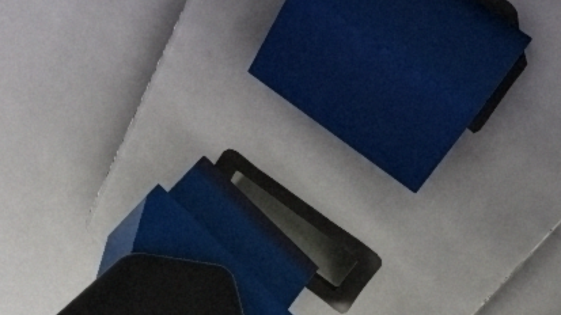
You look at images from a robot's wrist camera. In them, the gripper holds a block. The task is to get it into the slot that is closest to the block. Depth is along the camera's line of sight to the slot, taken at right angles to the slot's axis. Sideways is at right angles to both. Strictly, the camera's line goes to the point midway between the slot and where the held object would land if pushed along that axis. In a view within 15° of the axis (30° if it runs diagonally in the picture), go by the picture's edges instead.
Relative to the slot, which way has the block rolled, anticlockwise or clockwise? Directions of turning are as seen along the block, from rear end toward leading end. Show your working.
Across its leading end, its midline runs from (190, 169) to (303, 280)
Matched to the slot, that would run from (183, 178) to (311, 272)
So it's rolled about 12° clockwise
So: Clockwise
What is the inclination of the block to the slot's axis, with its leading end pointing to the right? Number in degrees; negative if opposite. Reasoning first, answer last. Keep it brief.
Leading end at (246, 224)
10 mm back along its center line: (204, 273)
If it were straight, that would be at (203, 274)
The difference has a component of 0.5 px to the right
At about 9.09 px/mm, that's 0.5 / 9.09 = 0.1 mm
Its rear end leans asin(0.1 / 10) = 1° that way, so its leading end points to the left
So: -1
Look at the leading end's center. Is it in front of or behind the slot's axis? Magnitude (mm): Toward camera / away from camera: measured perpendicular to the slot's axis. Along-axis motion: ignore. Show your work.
Leading end at (246, 224), slot at (285, 231)
Gap along the axis ≈ 13.3 mm
Pushed straight in, it lands at (298, 166)
Its miss has a component of 57.9 px toward the viewer
Scale that way ≈ 5.77 px/mm
Offset = 57.9 / 5.77 = 10.0 mm
So: 10.0 mm in front
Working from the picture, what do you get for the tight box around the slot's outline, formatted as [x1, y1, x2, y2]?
[214, 168, 359, 292]
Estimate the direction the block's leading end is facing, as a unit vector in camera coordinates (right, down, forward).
[0.51, -0.55, 0.67]
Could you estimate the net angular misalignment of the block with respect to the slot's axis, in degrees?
1
